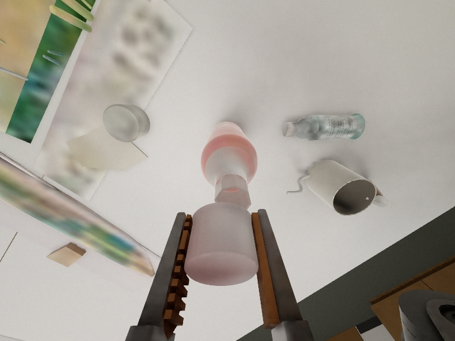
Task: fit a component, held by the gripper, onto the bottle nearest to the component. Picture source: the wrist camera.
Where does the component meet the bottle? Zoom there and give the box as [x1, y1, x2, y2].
[160, 120, 320, 280]
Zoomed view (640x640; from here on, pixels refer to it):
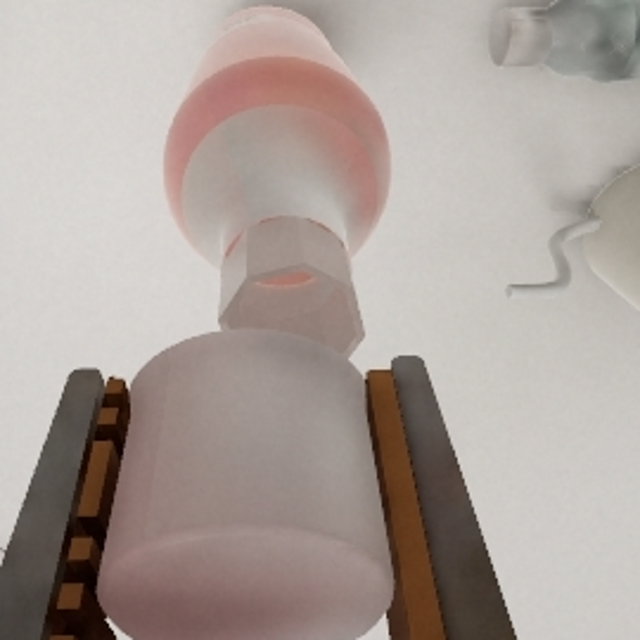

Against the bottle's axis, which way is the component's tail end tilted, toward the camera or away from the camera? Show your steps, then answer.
If it were straight, the component would be seen about 42° from end-on
It's seen about 54° from end-on
Its tail end leans 54 - 42 = 12° away from the camera, so its leading end points toward the camera
Answer: away

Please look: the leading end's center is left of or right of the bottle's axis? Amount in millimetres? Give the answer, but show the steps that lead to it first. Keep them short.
Leading end at (249,414), bottle at (292,328)
Gap along the axis ≈ 22.2 mm
Pushed straight on, it lands at (249,317)
Its miss has a component of 41.7 px left
Scale that way ≈ 6.13 px/mm
Offset = 41.7 / 6.13 = 6.8 mm
Answer: 6.8 mm left

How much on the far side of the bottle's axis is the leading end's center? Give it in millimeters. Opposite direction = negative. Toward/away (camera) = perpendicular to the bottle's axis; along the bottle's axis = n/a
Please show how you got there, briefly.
Leading end at (249,414), bottle at (292,328)
Gap along the axis ≈ 22.2 mm
Pushed straight on, it lands at (249,317)
Its miss has a component of 12.6 px toward the camera
Scale that way ≈ 5.19 px/mm
Offset = 12.6 / 5.19 = 2.4 mm
Answer: -2.4

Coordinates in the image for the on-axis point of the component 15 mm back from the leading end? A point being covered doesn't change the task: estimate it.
(247,532)

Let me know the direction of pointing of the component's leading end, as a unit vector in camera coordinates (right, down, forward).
[-0.01, -0.57, 0.82]

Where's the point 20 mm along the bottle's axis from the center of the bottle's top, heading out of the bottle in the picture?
(301,414)

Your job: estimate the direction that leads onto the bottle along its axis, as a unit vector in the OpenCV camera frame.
[-0.03, -0.38, 0.92]

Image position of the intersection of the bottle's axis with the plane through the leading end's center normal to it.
(302,426)
